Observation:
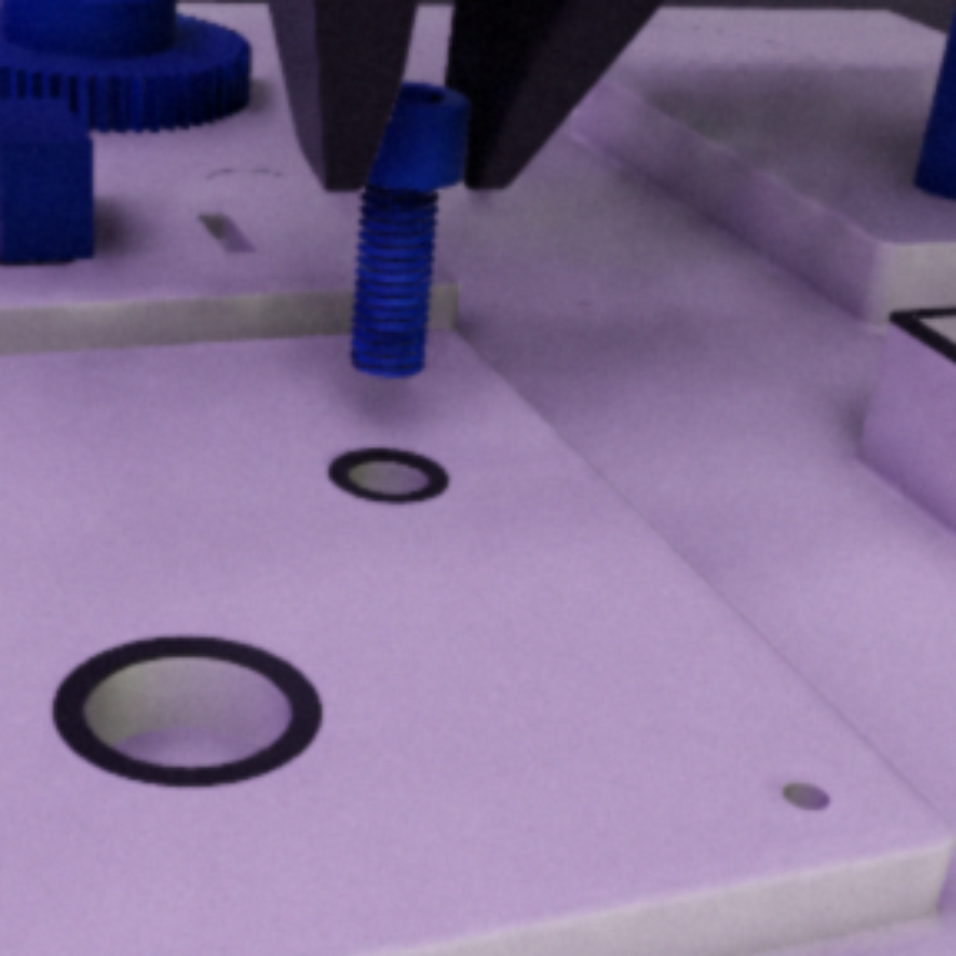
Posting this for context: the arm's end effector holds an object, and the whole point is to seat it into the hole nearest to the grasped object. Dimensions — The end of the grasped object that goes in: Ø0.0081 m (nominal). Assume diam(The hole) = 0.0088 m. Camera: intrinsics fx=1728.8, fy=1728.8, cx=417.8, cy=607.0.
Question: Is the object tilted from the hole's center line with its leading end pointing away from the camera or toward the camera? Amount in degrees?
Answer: 2° toward

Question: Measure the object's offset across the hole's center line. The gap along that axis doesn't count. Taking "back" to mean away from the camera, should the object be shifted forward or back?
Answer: forward

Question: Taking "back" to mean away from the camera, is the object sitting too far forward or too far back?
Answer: too far back

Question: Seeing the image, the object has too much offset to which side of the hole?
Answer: The left

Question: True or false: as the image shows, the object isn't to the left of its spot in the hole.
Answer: False

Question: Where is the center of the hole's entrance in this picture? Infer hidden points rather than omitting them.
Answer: (388, 474)

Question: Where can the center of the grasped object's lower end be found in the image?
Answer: (386, 363)

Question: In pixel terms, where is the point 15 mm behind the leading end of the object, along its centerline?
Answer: (397, 226)

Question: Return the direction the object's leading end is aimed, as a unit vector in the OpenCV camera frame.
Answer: [-0.08, 0.88, 0.47]

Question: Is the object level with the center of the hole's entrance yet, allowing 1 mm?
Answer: no

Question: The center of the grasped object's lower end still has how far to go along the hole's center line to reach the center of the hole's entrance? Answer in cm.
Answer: 1.0 cm

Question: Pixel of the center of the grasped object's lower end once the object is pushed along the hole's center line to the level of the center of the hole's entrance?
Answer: (379, 449)

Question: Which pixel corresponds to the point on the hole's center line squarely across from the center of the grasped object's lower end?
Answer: (396, 387)
